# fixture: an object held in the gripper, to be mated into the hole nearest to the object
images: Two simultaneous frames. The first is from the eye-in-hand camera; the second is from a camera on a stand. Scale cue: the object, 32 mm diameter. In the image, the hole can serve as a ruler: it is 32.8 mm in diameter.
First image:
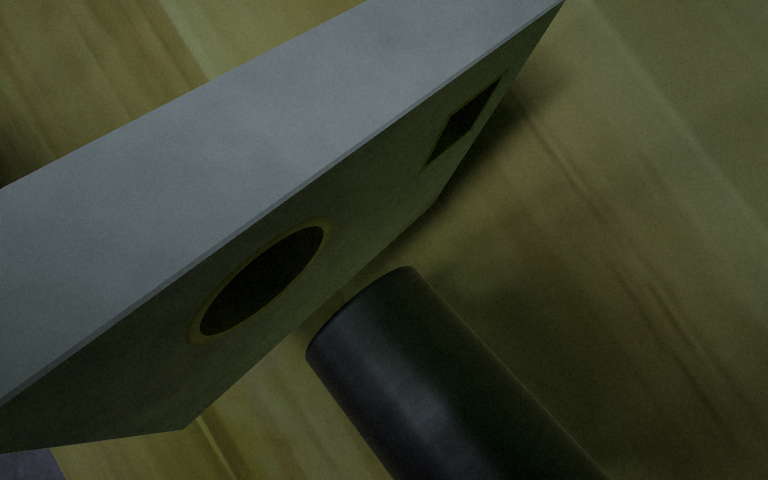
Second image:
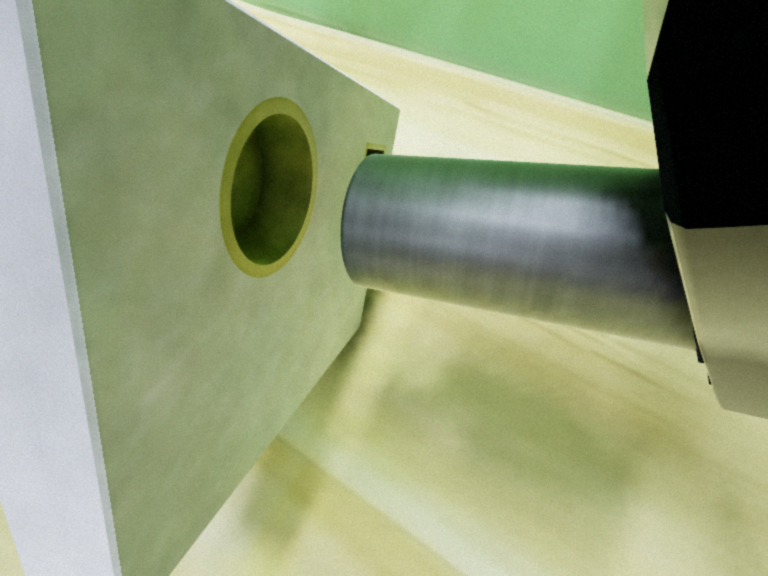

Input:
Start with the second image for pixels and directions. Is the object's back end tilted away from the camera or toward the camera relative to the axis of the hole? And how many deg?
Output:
Toward, 8 degrees
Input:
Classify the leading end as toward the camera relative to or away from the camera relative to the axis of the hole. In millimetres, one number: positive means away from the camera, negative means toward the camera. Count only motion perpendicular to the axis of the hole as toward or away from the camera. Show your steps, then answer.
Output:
The second image: leading end at (370, 222), hole at (278, 194)
The first image: leading end at (361, 312), hole at (267, 280)
Let g be the gap along the axis, d the offset away from the second image's camera, and s the offset downward in the second image
s ≈ 1.3 mm
In the second image it looks 22.2 mm out along the axis: 0.87 g + 0.49 d = 22.2
In the first image it looks 10.4 mm across the axis (right is positive): 0.93 d - 0.36 s = 10.4
Solving: g = 18.9 mm, d = 11.7 mm
Answer: 11.7
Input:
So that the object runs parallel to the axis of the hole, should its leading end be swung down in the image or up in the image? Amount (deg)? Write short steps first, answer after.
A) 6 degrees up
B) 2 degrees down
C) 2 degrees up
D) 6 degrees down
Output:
Leading end at (370, 222)
50 mm back along its center line: (598, 251)
If it were straight, that would be at (581, 276)
The difference has a component of 27.4 px up in the image
At about 4.86 px/mm, that's 27.4 / 4.86 = 5.6 mm
Its back end leans asin(5.6 / 50) = 6° that way, so its leading end points down in the image
Answer: A
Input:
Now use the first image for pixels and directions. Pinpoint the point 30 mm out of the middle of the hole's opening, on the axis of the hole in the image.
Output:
(363, 384)
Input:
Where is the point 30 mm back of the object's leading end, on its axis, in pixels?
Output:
(452, 422)
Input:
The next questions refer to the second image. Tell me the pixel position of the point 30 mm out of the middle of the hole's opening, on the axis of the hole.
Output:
(407, 226)
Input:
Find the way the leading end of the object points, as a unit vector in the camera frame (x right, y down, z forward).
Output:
[-0.93, -0.18, 0.33]
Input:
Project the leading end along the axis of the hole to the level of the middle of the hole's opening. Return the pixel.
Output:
(300, 205)
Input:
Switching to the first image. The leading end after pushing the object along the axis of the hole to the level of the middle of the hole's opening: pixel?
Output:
(305, 255)
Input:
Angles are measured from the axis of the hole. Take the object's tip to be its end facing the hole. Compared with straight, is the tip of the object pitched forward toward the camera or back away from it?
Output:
The tip is pitched back away from the camera.
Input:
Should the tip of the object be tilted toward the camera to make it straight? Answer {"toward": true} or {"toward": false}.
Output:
{"toward": true}
